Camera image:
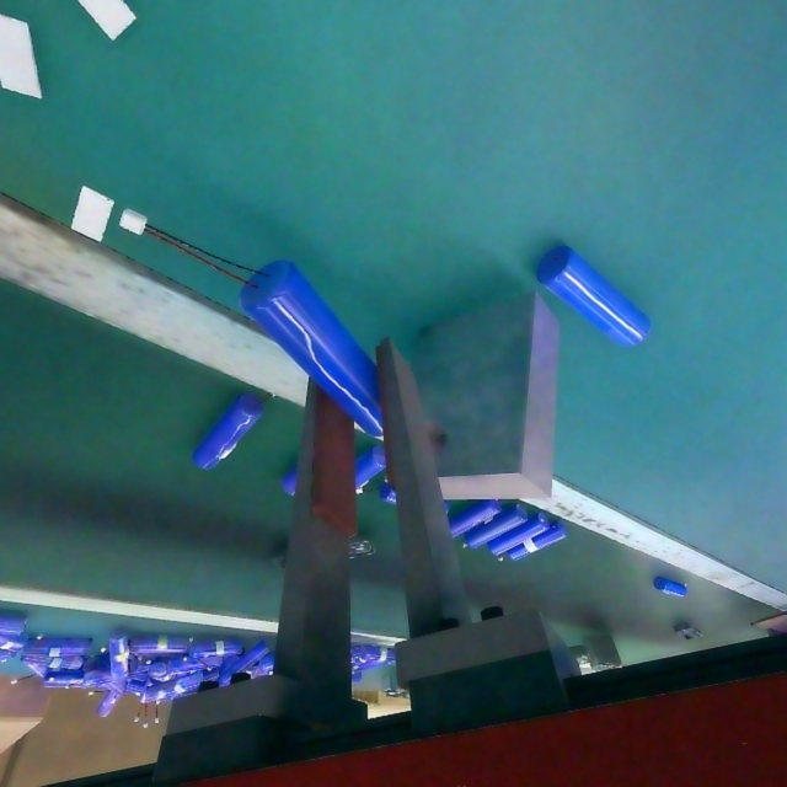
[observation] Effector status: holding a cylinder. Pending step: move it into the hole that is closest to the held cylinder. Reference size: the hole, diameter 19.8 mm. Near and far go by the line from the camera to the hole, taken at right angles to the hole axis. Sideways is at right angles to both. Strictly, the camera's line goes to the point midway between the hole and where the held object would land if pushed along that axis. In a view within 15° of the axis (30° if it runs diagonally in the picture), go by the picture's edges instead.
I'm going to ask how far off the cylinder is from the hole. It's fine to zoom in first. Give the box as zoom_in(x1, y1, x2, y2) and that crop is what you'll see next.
zoom_in(200, 260, 490, 550)
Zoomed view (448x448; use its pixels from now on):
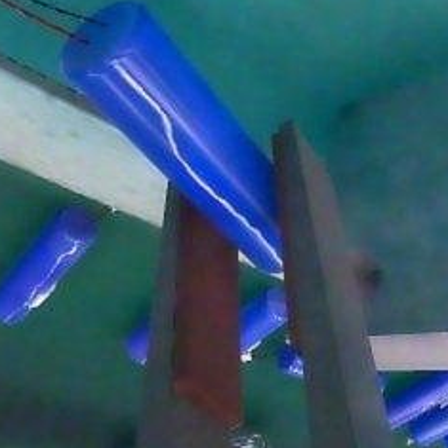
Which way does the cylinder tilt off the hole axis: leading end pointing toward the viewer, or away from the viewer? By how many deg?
Away, 7 degrees
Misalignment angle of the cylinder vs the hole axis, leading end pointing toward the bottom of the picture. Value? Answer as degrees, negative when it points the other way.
+10
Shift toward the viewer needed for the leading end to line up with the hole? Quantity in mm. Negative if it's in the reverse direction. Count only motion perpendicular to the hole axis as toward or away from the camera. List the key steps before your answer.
Leading end at (286, 242), hole at (348, 281)
Gap along the axis ≈ 26.7 mm
Pushed straight in, it lands at (352, 288)
Its miss has a component of 6.8 px toward the viewer
Scale that way ≈ 2.74 px/mm
Offset = 6.8 / 2.74 = 2.5 mm
Final answer: -2.5
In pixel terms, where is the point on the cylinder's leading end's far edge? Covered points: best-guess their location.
(264, 226)
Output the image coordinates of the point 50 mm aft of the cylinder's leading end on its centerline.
(158, 101)
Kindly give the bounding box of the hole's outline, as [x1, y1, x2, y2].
[318, 247, 380, 317]
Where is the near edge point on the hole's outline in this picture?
(372, 297)
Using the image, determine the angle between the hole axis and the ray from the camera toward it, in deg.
45 degrees
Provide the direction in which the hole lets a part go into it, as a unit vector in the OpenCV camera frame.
[0.63, 0.47, 0.61]
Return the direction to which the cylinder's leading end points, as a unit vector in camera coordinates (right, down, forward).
[0.46, 0.56, 0.69]
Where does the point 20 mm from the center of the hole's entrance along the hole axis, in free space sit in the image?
(300, 248)
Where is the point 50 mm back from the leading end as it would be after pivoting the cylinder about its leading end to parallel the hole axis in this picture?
(116, 126)
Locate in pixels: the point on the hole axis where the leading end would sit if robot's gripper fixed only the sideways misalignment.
(282, 236)
